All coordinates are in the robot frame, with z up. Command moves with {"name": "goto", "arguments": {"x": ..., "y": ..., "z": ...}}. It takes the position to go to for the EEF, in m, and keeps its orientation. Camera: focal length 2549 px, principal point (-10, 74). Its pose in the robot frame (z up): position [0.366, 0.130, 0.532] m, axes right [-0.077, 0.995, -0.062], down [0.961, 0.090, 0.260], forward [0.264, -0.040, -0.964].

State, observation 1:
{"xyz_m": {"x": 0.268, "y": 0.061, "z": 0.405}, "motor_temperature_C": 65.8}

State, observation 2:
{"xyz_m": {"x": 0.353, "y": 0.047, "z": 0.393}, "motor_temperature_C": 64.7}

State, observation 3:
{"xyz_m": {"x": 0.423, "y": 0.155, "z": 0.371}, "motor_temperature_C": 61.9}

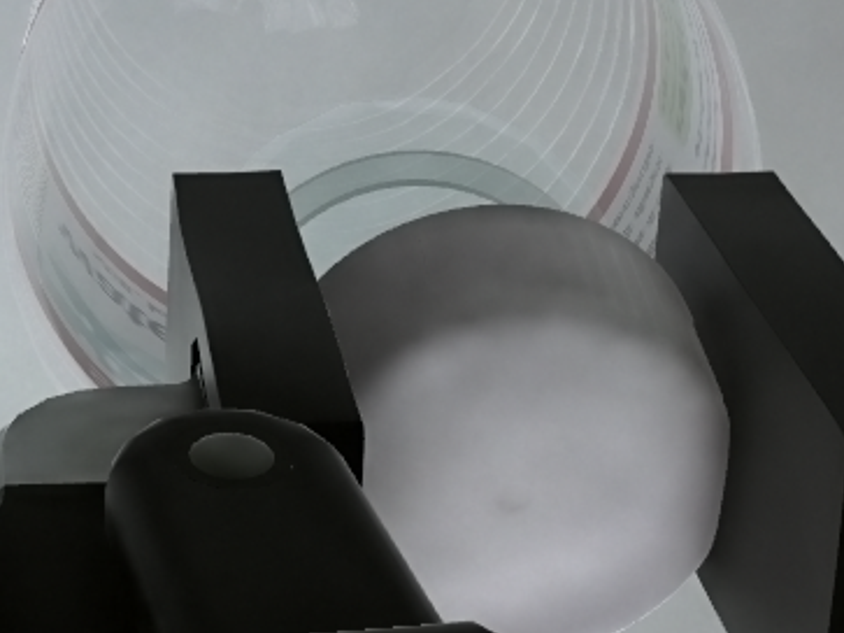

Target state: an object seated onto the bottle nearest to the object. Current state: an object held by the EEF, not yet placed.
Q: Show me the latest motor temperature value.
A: 61.9 C
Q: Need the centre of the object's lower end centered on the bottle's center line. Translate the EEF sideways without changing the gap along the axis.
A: {"name": "goto", "arguments": {"x": 0.426, "y": 0.153, "z": 0.371}}
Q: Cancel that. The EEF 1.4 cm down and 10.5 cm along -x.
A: {"name": "goto", "arguments": {"x": 0.318, "y": 0.155, "z": 0.357}}
